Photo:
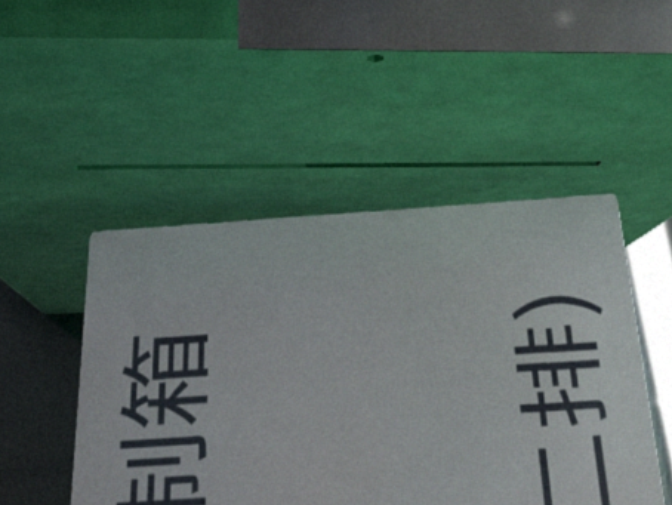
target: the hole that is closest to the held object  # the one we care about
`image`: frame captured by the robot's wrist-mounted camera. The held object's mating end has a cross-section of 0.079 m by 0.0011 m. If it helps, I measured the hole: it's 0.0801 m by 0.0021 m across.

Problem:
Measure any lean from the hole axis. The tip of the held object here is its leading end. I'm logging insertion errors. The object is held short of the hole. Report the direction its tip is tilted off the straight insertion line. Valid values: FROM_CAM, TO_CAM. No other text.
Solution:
FROM_CAM
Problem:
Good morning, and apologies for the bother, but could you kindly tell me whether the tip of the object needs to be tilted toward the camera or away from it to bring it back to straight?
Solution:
Toward
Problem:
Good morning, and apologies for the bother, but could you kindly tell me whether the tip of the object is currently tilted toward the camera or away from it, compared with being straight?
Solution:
Away
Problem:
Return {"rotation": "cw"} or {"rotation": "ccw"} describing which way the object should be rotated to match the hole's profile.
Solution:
{"rotation": "cw"}
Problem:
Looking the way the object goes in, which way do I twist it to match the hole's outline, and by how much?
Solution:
Clockwise, 11°
